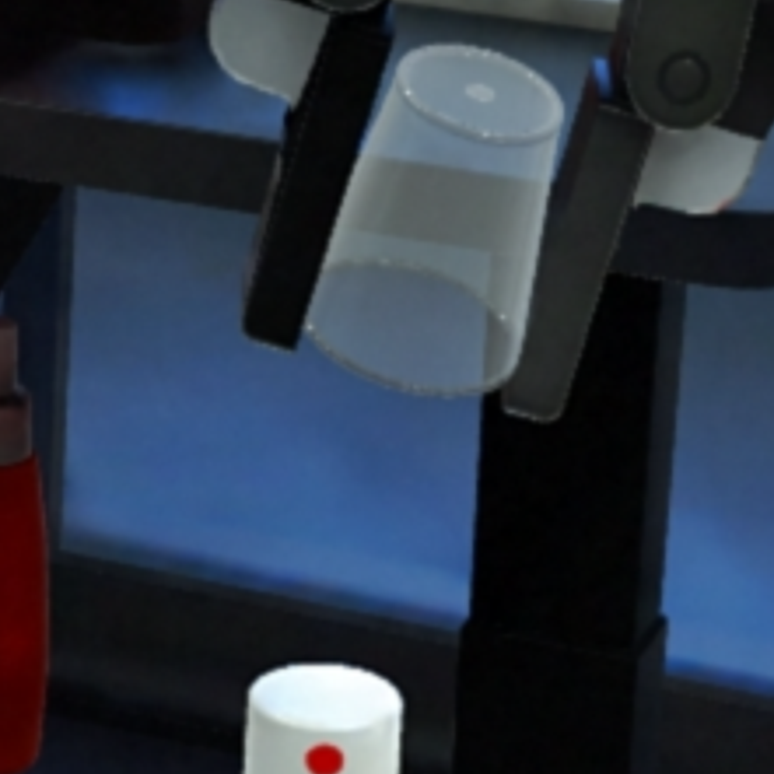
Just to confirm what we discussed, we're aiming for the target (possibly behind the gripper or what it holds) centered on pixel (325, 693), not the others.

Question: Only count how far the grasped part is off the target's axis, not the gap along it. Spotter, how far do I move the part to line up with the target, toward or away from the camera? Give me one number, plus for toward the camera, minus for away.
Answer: +5 mm
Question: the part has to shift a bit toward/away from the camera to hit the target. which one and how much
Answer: toward, 5 mm
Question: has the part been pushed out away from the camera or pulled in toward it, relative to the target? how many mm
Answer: pushed out away from the camera, 5 mm
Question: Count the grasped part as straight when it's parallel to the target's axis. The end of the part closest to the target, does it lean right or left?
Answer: It leans left.
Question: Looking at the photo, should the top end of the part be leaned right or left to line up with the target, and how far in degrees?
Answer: Left, 11°
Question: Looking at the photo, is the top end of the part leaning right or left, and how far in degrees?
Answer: Right, 11°
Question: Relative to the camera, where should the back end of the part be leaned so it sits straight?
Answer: Away from the camera
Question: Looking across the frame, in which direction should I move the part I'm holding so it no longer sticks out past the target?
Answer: To the left.
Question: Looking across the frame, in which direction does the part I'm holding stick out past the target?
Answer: To the right.
